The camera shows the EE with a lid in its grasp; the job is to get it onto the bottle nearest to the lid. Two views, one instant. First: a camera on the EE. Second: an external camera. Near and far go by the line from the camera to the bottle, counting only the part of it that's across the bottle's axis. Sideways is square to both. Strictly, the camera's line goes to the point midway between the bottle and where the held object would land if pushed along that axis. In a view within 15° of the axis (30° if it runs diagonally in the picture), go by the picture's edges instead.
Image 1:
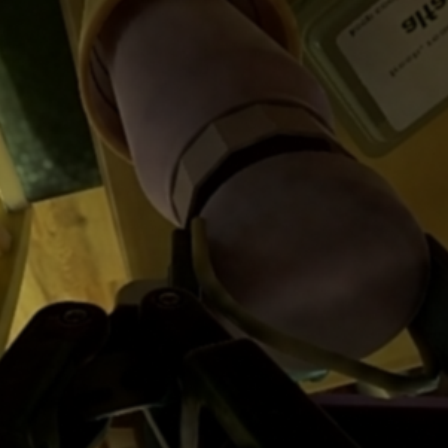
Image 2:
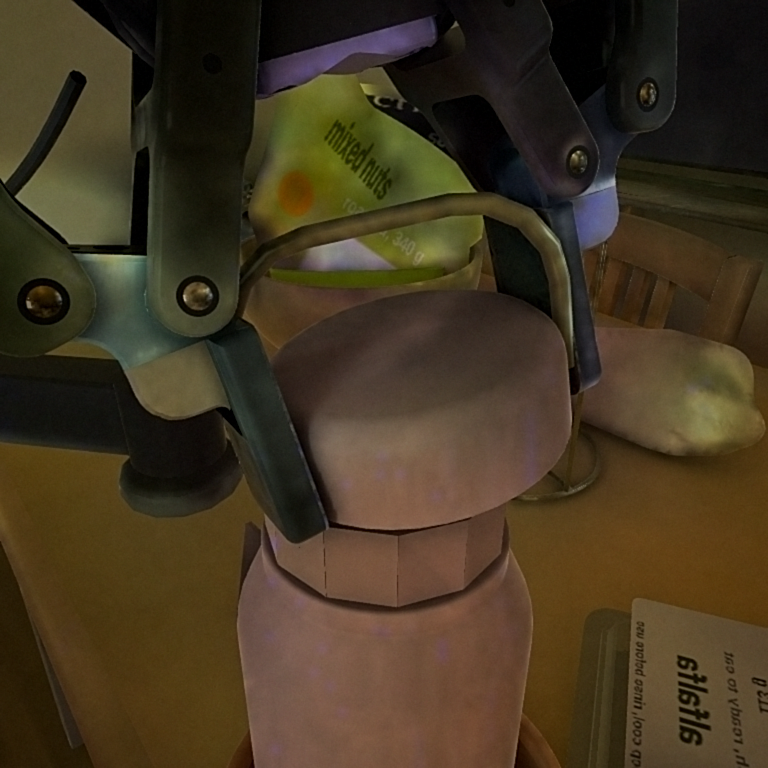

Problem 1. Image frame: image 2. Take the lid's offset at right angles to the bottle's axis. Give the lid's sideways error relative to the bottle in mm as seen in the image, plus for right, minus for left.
+7.1 mm
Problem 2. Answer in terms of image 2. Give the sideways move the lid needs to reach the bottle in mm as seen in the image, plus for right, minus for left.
-7.1 mm
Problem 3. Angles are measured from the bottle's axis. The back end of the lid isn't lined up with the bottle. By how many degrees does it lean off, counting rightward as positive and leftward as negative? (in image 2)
-11°
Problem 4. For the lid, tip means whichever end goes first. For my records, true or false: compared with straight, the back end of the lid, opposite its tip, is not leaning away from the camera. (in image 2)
True
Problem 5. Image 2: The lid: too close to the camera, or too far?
Too close
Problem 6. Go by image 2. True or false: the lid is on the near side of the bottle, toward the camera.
True
